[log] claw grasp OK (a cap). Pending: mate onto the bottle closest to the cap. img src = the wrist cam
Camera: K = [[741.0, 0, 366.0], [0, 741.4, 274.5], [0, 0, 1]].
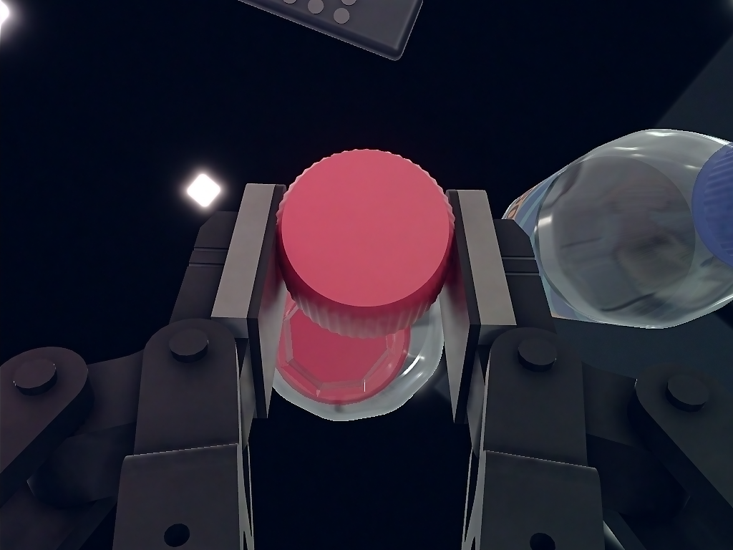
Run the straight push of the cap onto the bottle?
Not yet. Swing the cap's back end 16° down in the image, pivoting on its leading end. Move the cap 5.9 mm left and 15.5 mm down in the image. Then push it straight on.
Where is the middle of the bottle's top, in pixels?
[335, 337]
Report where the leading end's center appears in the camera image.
[364, 257]
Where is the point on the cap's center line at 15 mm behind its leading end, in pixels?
[365, 227]
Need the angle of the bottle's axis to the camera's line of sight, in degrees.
4°
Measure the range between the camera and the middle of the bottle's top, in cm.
15.0 cm
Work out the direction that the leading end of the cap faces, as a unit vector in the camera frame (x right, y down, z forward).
[-0.01, 0.29, 0.96]
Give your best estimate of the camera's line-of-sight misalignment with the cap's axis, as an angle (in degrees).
19°
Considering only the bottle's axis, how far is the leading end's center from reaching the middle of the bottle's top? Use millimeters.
Hard to tell from nearly end-on: roughly 2 to 18 mm. A look from the side would settle it.
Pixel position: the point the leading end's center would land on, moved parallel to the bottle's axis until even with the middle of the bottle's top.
[365, 260]
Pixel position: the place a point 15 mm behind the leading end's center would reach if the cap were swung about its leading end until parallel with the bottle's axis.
[363, 252]
